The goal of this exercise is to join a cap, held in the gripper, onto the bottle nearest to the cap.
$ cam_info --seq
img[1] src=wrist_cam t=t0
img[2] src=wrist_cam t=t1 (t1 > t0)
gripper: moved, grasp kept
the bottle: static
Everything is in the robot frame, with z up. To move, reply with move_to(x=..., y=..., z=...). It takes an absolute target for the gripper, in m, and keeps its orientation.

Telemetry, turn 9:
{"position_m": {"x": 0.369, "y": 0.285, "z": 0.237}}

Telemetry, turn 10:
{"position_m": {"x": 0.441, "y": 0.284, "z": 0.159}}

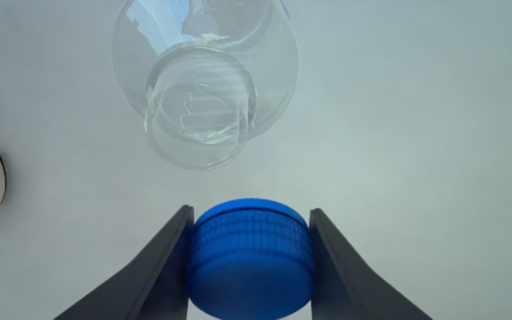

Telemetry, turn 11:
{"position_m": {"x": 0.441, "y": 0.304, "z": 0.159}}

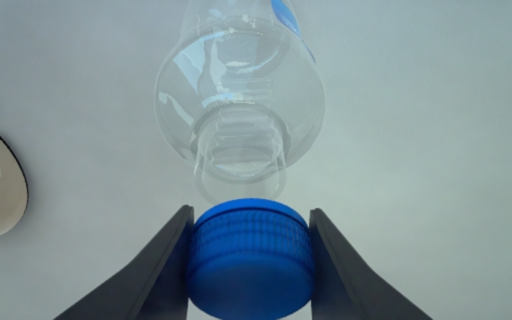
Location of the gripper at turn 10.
{"x": 0.441, "y": 0.284, "z": 0.159}

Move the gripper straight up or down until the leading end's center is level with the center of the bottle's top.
move_to(x=0.441, y=0.304, z=0.145)
